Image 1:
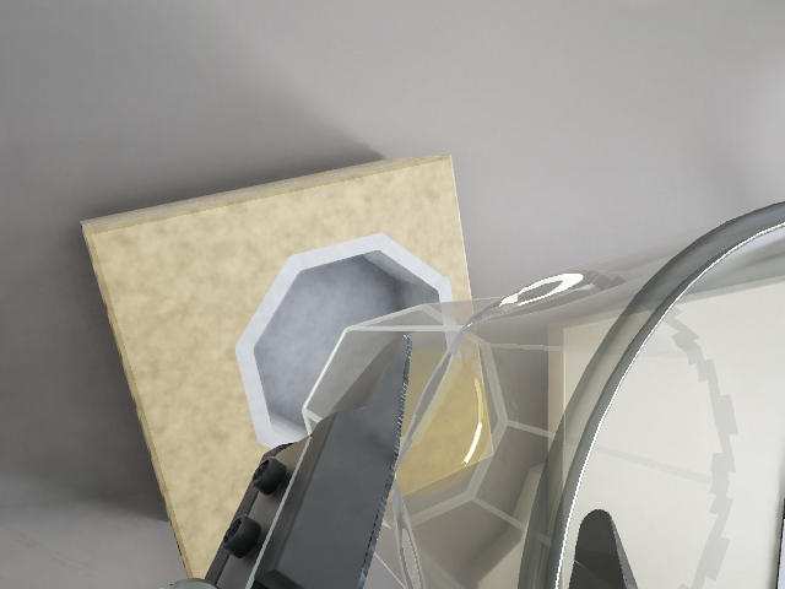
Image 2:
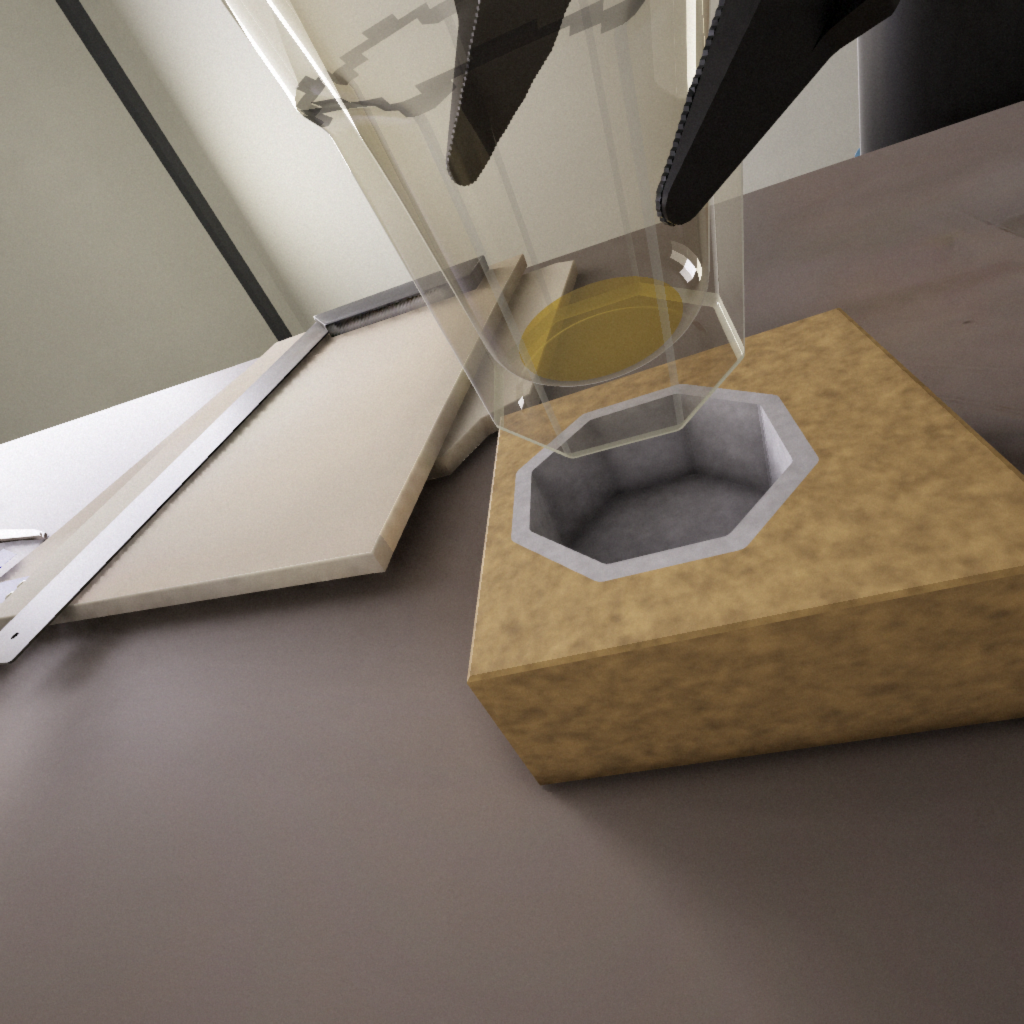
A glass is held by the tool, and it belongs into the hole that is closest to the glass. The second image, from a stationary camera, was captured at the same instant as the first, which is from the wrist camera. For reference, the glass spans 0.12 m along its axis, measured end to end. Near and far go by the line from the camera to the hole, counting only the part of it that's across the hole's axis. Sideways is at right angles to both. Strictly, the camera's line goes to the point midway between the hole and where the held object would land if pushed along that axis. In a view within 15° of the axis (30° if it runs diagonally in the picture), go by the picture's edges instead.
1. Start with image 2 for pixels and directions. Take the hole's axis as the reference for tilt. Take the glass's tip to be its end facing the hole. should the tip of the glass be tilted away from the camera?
no
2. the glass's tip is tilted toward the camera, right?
no
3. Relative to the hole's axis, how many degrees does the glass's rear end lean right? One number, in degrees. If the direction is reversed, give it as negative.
1
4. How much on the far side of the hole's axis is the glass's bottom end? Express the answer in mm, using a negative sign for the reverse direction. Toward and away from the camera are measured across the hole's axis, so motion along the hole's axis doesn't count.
12.4
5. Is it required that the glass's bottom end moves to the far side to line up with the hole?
No
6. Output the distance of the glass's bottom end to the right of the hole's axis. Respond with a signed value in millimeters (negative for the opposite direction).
-1.7
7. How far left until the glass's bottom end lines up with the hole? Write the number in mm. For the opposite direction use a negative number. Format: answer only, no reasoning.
-1.7
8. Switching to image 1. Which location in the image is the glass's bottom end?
[408, 415]
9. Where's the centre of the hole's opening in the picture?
[359, 357]
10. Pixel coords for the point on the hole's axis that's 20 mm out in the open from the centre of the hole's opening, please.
[388, 374]
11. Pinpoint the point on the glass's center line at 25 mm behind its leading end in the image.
[450, 431]
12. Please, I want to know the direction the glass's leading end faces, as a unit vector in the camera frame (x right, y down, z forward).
[-0.40, 0.01, 0.92]
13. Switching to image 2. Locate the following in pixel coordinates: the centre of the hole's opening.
[646, 466]
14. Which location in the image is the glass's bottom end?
[609, 367]
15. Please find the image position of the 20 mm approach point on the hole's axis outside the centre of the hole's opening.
[626, 400]
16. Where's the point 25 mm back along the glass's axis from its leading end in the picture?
[583, 277]
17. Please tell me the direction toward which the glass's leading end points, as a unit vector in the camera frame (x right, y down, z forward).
[0.34, 0.62, 0.71]
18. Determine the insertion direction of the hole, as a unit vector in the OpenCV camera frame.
[0.36, 0.74, 0.57]
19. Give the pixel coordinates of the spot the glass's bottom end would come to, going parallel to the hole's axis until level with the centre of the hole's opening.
[632, 443]
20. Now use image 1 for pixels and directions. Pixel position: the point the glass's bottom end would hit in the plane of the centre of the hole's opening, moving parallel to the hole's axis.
[372, 391]
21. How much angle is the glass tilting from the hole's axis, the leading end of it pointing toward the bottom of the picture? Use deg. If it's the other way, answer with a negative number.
6
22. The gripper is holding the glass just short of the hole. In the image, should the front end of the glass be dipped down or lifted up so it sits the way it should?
up
